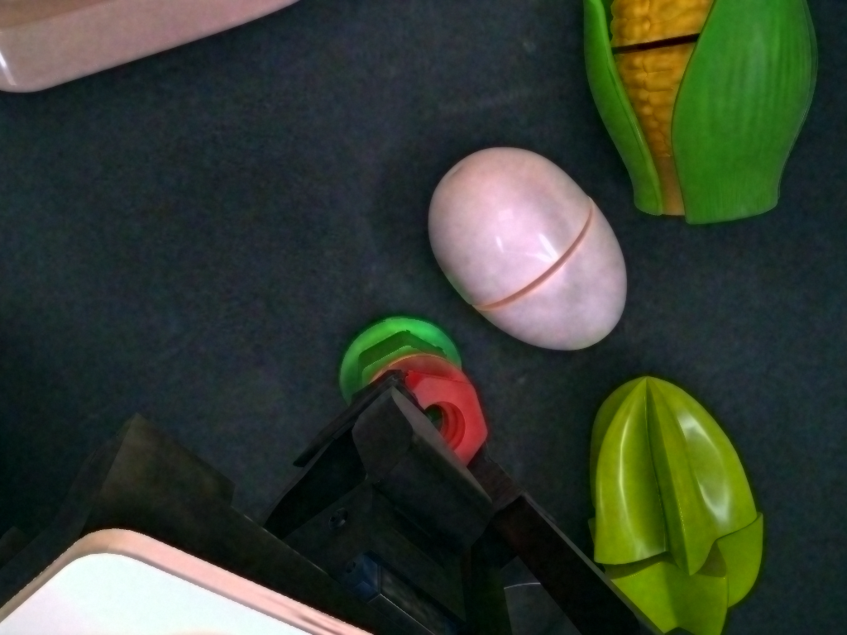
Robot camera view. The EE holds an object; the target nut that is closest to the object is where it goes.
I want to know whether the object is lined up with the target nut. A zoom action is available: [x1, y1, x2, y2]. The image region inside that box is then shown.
[300, 330, 550, 580]
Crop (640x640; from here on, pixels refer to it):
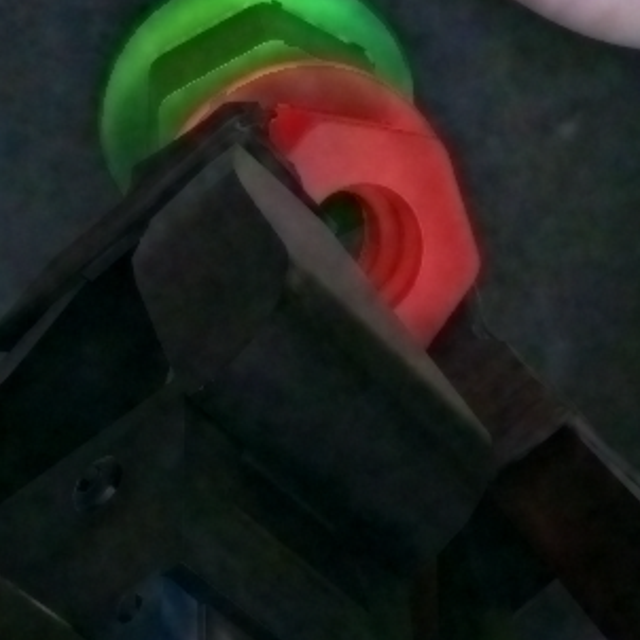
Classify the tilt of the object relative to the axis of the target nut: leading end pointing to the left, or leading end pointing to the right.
Left
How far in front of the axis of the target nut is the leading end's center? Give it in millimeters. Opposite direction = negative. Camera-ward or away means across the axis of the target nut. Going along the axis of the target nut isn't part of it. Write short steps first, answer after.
Leading end at [299, 232], target nut at [271, 161]
Gap along the axis ≈ 10.6 mm
Pushed straight on, it lands at [285, 184]
Its miss has a component of 26.0 px away from the viewer
Scale that way ≈ 8.62 px/mm
Offset = 26.0 / 8.62 = 3.0 mm
Answer: -3.0
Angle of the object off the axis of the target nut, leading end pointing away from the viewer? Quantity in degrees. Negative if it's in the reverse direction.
+12
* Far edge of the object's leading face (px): [359, 384]
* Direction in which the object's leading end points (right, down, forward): [-0.44, -0.04, 0.90]
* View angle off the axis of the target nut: 27 degrees
